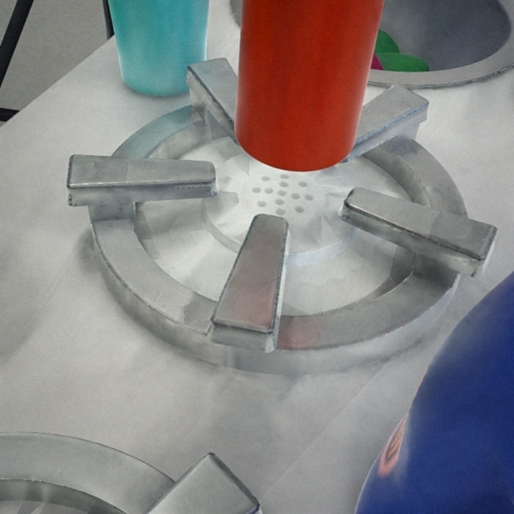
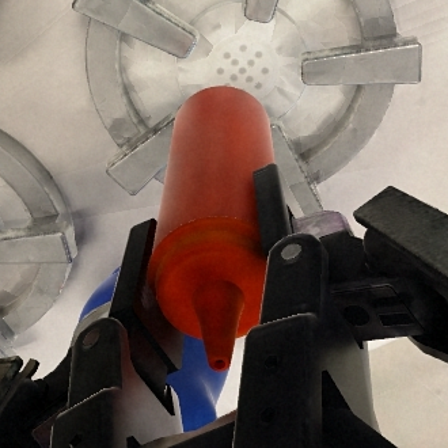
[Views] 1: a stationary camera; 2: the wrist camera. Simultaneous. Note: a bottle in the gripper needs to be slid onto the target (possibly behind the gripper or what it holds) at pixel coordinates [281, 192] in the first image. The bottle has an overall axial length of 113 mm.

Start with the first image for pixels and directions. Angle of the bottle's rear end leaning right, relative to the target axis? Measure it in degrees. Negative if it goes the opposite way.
+1.4

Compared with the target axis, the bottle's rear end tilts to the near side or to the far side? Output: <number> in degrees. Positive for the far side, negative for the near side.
-1.0

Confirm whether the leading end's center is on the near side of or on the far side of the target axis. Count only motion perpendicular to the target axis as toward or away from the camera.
Near side

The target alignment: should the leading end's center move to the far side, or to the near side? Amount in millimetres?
Far side, 14.3 mm

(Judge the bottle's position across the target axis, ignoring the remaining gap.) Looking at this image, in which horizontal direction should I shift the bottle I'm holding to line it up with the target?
To the left.

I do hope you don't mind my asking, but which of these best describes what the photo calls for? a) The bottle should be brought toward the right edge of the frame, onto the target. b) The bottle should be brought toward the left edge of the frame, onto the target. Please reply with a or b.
b
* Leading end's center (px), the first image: (294, 135)
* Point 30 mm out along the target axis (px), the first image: (288, 119)
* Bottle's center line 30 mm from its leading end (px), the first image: (307, 40)
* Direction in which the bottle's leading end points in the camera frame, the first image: [-0.07, 0.68, 0.73]
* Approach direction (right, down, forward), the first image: [-0.05, 0.69, 0.72]
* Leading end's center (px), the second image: (221, 129)
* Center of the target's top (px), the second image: (242, 69)
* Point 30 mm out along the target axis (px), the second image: (244, 95)
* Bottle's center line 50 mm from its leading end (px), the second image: (220, 201)
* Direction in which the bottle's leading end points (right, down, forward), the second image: [-0.03, -0.42, 0.91]
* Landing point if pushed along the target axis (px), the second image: (222, 96)
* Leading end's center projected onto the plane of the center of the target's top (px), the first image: (284, 220)

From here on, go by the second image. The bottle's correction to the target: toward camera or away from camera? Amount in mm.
Toward camera, 11.8 mm.

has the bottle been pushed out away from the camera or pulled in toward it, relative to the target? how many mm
pushed out away from the camera, 11.8 mm
